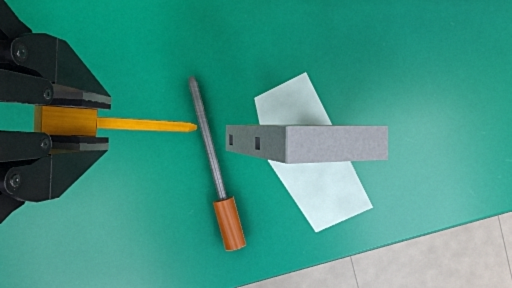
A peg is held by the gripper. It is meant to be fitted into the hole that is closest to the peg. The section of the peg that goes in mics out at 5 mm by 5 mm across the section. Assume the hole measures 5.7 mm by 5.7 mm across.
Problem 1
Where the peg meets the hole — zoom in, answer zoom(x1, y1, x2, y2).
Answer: zoom(110, 70, 250, 210)
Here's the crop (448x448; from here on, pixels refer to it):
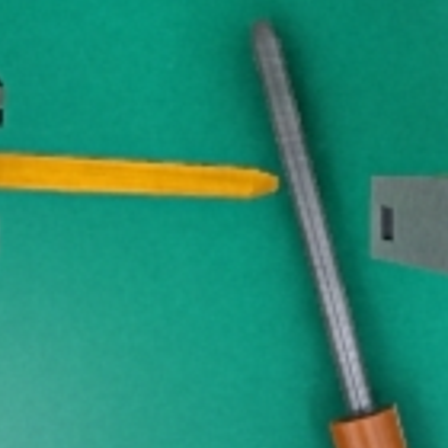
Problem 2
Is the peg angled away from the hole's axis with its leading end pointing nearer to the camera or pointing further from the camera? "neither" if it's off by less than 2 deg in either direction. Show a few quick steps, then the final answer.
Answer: If it were straight, the peg would be seen about 76° from end-on
It's seen about 57° from end-on
Its tail end leans 76 - 57 = 19° nearer to the camera, so its leading end points further from the camera
Answer: Further
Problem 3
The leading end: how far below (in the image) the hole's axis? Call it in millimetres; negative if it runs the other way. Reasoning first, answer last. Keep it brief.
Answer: Leading end at (274, 183), hole at (387, 223)
Gap along the axis ≈ 18.1 mm
Pushed straight in, it lands at (377, 182)
Its miss has a component of 40.9 px toward the top of the picture
Scale that way ≈ 5.87 px/mm
Offset = 40.9 / 5.87 = 7.0 mm
Answer: -7.0
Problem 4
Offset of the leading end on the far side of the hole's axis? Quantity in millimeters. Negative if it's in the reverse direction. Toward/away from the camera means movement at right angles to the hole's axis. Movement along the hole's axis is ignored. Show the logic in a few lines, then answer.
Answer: Leading end at (274, 183), hole at (387, 223)
Gap along the axis ≈ 18.1 mm
Pushed straight in, it lands at (377, 182)
Its miss has a component of 9.2 px further from the camera
Scale that way ≈ 1.87 px/mm
Offset = 9.2 / 1.87 = 4.9 mm
Answer: 4.9
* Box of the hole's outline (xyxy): [381, 206, 392, 241]
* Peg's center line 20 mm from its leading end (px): (166, 178)
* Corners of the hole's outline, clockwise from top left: (381, 206), (392, 207), (392, 241), (381, 239)
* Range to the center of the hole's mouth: 21.4 cm
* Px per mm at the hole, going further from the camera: 1.9
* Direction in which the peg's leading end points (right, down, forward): [0.74, 0.01, 0.67]
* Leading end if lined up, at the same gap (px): (282, 225)
